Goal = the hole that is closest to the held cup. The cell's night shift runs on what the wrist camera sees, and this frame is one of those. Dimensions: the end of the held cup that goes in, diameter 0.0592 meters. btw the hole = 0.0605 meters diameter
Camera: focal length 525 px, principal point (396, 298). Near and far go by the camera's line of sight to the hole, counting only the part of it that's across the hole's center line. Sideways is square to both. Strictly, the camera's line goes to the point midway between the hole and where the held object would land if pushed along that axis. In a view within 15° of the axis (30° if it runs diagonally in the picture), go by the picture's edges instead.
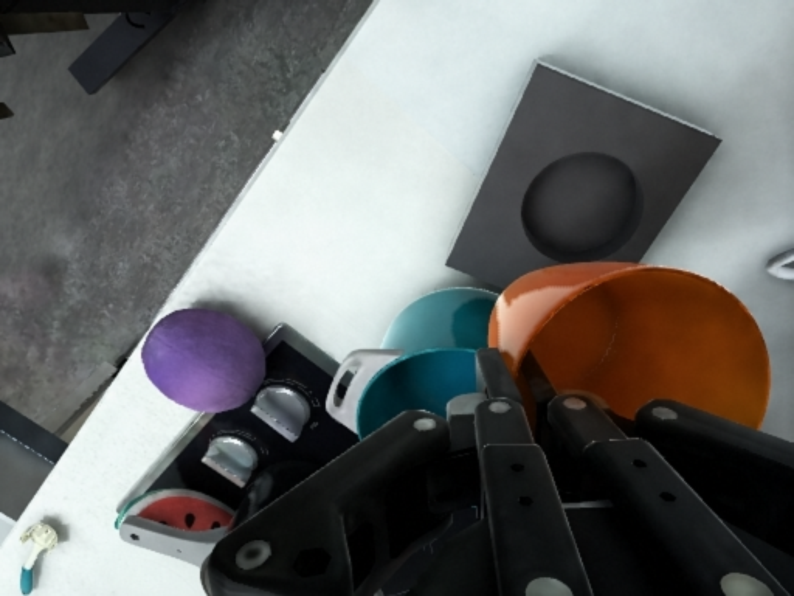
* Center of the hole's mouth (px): (581, 211)
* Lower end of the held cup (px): (546, 326)
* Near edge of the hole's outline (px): (567, 155)
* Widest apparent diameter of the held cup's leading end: 121 px
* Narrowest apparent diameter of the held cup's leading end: 110 px
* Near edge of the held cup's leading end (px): (527, 272)
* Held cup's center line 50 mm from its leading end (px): (597, 366)
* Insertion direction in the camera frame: [0.16, -0.48, 0.86]
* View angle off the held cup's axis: 25°
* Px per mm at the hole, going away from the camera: 1.8
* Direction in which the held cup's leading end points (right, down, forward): [-0.07, -0.22, 0.97]
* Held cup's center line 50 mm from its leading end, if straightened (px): (558, 402)
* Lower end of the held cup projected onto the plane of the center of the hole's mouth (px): (535, 258)
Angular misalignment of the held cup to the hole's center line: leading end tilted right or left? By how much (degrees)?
Left, 18°
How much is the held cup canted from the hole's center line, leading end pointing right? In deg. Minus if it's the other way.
-18
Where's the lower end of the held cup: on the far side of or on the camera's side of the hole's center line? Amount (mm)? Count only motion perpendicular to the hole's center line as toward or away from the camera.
Far side, 19.1 mm
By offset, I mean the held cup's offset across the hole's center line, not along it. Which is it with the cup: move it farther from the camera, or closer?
Move it closer to the camera, 19.1 mm.
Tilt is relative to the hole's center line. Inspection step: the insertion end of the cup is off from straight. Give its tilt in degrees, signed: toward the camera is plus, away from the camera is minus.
-11°
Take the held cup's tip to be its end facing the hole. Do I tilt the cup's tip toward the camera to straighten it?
Yes.
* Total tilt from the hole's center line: 21°
